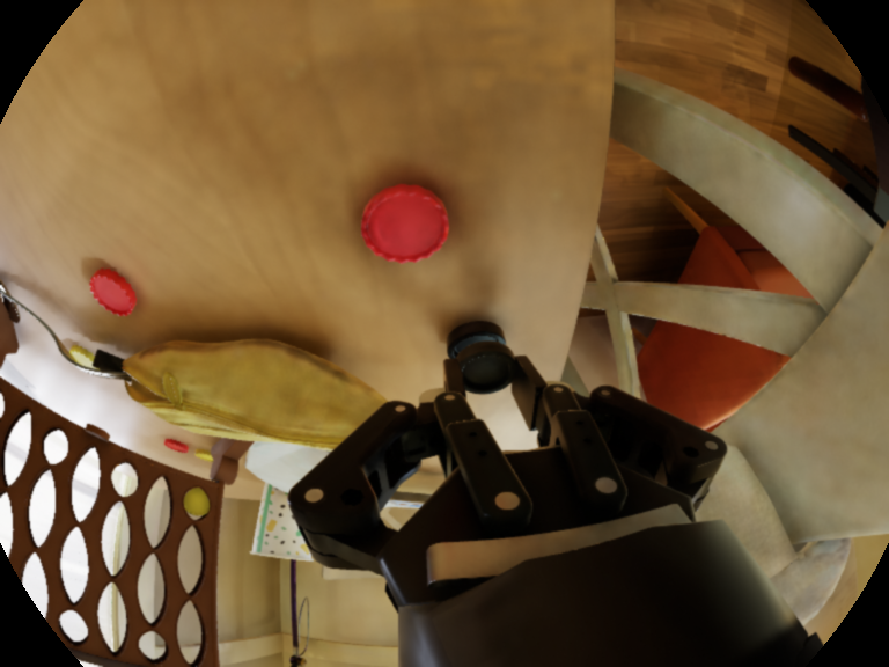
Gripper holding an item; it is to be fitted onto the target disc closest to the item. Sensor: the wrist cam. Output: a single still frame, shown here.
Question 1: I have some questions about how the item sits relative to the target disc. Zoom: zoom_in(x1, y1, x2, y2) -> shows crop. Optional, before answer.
zoom_in(420, 290, 550, 420)
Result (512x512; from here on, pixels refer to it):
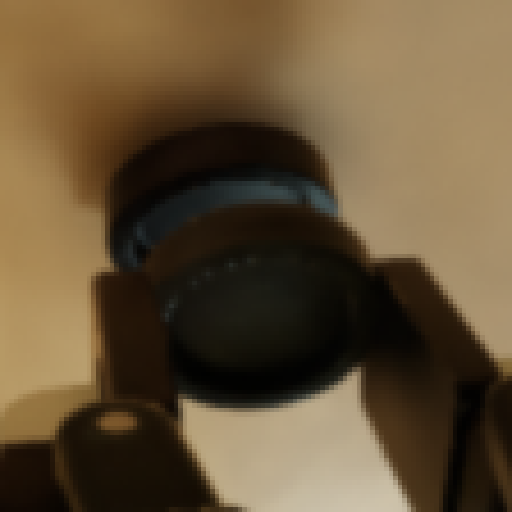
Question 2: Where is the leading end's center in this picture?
(254, 290)
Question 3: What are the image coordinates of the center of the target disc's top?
(224, 238)
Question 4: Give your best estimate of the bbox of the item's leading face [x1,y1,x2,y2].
[133, 199, 374, 371]
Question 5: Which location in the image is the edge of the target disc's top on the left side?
(107, 259)
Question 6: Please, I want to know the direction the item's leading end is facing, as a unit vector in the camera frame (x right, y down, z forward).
[-0.03, -0.63, 0.77]
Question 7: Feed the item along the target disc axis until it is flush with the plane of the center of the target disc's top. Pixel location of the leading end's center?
(244, 235)
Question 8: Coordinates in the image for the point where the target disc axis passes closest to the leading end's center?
(234, 293)
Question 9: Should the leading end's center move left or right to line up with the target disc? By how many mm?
2.6 mm left
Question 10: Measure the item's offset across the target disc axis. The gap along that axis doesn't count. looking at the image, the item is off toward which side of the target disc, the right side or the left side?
the right side
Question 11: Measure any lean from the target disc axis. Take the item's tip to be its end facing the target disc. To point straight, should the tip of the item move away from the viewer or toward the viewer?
toward
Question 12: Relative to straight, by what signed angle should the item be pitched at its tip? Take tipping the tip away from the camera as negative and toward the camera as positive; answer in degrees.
+13°
